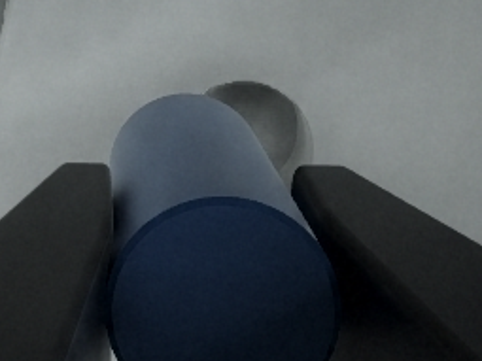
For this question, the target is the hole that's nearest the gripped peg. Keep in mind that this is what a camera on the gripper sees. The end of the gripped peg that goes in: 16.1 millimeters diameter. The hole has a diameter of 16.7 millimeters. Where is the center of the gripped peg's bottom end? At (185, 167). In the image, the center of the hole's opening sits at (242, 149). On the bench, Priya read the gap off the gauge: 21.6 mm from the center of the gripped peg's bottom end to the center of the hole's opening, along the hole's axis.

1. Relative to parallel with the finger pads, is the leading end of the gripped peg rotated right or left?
right
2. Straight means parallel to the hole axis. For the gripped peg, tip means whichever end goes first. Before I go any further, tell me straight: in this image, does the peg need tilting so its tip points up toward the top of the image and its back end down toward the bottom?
Yes
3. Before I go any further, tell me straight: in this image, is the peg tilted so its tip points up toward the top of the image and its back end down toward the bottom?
No
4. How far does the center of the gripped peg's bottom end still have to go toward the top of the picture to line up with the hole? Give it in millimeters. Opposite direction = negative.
-2.5
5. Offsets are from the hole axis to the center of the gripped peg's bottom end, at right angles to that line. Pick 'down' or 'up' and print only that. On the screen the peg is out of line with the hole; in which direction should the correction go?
down
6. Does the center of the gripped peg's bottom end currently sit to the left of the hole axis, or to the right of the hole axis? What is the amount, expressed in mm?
left, 7.9 mm
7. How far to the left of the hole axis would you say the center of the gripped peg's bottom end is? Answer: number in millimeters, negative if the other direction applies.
7.9
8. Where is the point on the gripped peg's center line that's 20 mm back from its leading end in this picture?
(196, 211)
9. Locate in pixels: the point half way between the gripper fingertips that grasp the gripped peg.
(181, 222)
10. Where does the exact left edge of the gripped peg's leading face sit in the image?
(109, 166)
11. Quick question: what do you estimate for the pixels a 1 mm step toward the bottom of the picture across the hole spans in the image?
8.1
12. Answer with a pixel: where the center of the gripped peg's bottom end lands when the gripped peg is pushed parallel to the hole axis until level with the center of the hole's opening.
(177, 128)
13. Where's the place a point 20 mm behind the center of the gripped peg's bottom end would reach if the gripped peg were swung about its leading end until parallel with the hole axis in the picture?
(195, 217)
